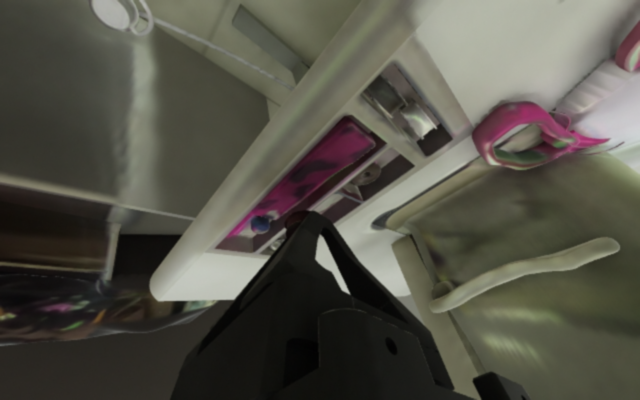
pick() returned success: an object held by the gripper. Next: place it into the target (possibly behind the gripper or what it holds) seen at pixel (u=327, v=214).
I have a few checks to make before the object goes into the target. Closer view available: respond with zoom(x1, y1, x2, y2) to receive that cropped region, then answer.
zoom(170, 60, 410, 300)
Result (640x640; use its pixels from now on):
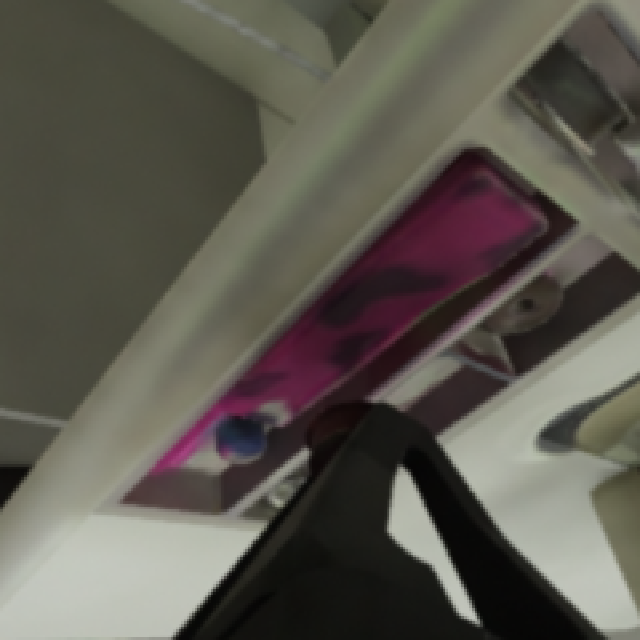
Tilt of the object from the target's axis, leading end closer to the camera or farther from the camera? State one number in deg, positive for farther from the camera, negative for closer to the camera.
12
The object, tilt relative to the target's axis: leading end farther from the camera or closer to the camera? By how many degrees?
Farther, 12°
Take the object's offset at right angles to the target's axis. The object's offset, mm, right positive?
-18.5 mm
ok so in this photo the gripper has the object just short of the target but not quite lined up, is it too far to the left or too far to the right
too far to the left
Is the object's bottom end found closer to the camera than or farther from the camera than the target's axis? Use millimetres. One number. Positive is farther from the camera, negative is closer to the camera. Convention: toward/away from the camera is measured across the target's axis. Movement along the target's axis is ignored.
-25.2
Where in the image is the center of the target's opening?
(420, 412)
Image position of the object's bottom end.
(350, 432)
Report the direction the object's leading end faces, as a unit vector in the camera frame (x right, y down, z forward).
[-0.21, -0.66, 0.72]
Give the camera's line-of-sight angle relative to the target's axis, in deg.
60°
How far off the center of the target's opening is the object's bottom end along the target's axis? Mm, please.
15.5 mm
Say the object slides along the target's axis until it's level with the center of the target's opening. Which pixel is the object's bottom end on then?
(339, 378)
